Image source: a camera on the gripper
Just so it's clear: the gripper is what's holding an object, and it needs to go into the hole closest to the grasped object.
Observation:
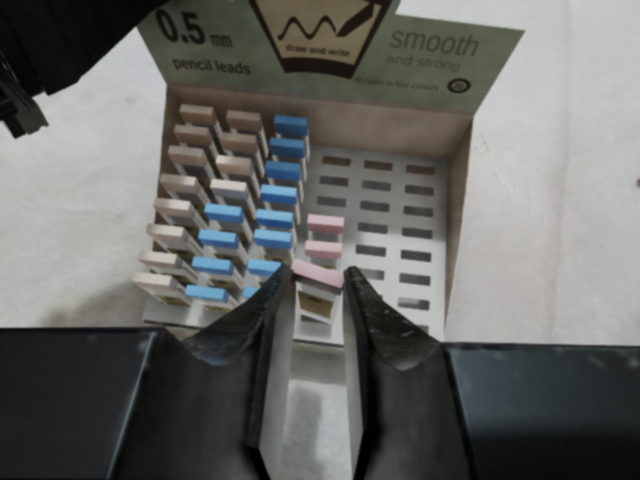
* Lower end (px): (316, 314)
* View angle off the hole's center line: 10 deg
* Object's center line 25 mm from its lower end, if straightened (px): (316, 303)
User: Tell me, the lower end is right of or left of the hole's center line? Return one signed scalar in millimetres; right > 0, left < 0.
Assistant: 0.1
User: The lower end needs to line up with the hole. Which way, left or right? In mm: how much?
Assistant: 0.1 mm left
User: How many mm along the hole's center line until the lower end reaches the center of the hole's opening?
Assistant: Unclear from nearly end-on: probably 14 to 39 mm. A look from the side would help.
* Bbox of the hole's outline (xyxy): [300, 310, 333, 324]
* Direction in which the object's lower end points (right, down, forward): [-0.01, 0.34, 0.94]
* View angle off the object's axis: 10 deg
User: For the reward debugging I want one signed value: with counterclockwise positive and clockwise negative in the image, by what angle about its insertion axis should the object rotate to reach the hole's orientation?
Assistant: 12°
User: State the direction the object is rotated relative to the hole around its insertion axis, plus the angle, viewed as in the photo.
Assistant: clockwise, 12°
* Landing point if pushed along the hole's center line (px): (317, 323)
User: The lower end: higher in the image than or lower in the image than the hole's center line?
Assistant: Lower
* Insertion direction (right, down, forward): [0.00, 0.34, 0.94]
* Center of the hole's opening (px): (317, 317)
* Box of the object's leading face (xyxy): [297, 302, 336, 325]
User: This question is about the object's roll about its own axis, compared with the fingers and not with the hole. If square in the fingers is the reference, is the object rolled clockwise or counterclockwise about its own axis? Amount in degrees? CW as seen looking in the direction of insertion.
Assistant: 18 deg clockwise
